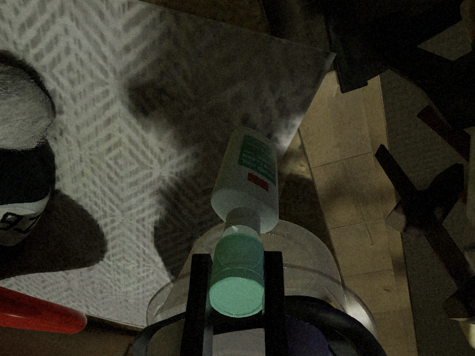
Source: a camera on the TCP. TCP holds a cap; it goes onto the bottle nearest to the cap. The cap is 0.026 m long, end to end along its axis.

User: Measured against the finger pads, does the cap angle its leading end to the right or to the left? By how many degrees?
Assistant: 0 degrees
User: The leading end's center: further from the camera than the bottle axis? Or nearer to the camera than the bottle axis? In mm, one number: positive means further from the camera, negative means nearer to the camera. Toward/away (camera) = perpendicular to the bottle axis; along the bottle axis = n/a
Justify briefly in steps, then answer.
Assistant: Leading end at [239, 252], bottle at [240, 239]
Gap along the axis ≈ 6.4 mm
Pushed straight on, it lands at [240, 241]
Its miss has a component of 2.8 px further from the camera
Scale that way ≈ 1.54 px/mm
Offset = 2.8 / 1.54 = 1.8 mm
=> 1.8
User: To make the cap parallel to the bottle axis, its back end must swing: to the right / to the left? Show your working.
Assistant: Leading end at [239, 252]
20 mm back along its center line: [238, 287]
If it were straight, that would be at [234, 290]
The difference has a component of 2.9 px to the right
At about 2.54 px/mm, that's 2.9 / 2.54 = 1.1 mm
Its back end leans asin(1.1 / 20) = 3° that way, so its leading end points to the left
=> Left
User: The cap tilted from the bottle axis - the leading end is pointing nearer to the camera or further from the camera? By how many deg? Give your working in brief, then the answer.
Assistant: If it were straight, the cap would be seen about 47° from end-on
It's seen about 42° from end-on
Its back end leans 47 - 42 = 5° nearer to the camera, so its leading end points further from the camera
=> 5 degrees further
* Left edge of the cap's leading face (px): [214, 249]
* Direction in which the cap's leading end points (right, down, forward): [0.03, -0.46, 0.89]
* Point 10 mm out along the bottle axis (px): [238, 255]
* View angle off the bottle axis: 45 degrees
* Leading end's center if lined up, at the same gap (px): [239, 249]
